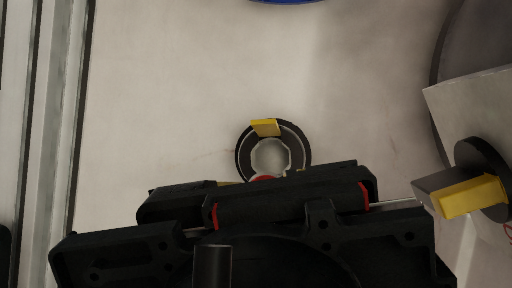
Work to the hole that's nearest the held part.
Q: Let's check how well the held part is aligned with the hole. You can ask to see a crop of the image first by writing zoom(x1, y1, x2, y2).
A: zoom(170, 100, 350, 280)
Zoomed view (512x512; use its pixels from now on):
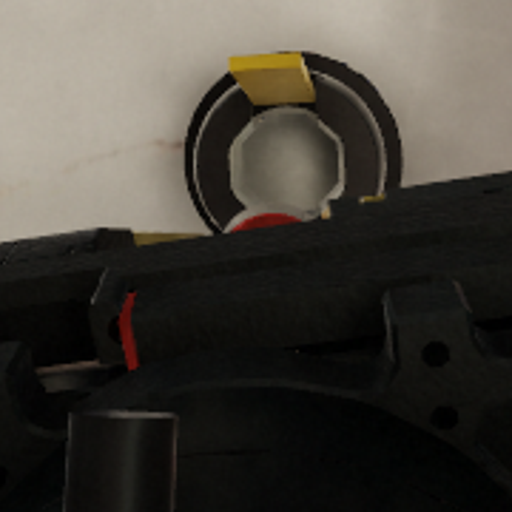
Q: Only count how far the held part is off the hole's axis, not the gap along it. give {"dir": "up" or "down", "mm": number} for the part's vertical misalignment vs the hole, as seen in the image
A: {"dir": "down", "mm": 12.0}
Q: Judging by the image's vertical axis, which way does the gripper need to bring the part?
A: Up
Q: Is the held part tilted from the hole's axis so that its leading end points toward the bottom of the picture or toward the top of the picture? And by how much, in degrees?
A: Can't tell exactly from this view: probably between 17.0° up and 25.0° down. I'd look again from closer, or from another side.
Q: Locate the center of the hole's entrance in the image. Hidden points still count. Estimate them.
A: (287, 175)
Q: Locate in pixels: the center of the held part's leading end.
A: (274, 255)
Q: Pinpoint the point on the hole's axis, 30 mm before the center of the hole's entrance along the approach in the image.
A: (272, 195)
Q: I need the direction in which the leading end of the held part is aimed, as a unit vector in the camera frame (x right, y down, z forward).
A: [0.05, -0.22, 0.97]
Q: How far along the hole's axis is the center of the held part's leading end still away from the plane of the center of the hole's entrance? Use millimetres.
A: Can't tell exactly from nearly end-on: about 11 to 33 mm. A side view would help.
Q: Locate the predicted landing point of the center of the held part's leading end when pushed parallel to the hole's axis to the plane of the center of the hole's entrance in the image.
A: (287, 228)
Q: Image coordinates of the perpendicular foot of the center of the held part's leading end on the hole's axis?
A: (273, 194)
